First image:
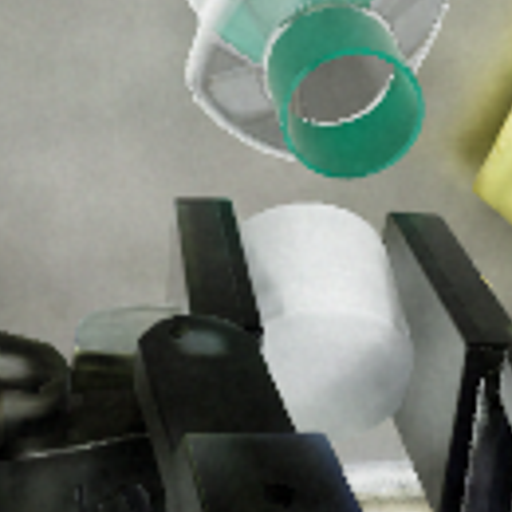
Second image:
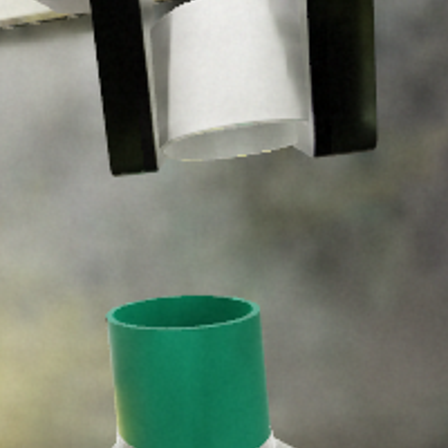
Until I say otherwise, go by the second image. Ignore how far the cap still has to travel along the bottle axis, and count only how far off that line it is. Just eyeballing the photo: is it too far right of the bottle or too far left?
It's too far right.

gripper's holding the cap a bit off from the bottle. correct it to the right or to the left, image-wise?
to the left

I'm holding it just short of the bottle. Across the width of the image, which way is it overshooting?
To the right.

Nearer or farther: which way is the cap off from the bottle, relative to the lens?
Farther

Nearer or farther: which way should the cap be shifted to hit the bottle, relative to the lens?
Nearer

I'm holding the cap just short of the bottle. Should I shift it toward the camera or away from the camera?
I should shift it toward the camera.

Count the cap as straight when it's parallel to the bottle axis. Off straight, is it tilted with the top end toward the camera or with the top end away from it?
Top away
